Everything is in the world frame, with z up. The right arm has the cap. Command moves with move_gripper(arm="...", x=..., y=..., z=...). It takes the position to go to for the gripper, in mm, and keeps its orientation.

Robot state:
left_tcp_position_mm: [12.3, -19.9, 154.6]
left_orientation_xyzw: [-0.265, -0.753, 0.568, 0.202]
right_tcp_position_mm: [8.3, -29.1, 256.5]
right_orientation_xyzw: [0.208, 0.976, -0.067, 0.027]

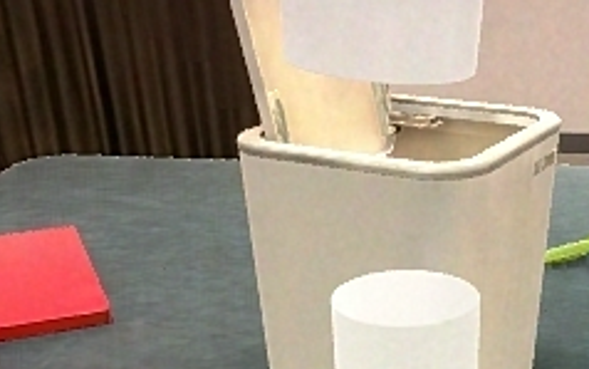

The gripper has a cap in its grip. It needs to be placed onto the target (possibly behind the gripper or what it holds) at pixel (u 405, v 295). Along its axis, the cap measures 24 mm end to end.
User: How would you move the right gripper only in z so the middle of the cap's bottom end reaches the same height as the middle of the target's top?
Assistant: move_gripper(arm="right", x=8.3, y=-29.1, z=228.2)

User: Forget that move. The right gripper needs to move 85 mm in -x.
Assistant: move_gripper(arm="right", x=-76.7, y=-29.1, z=256.5)
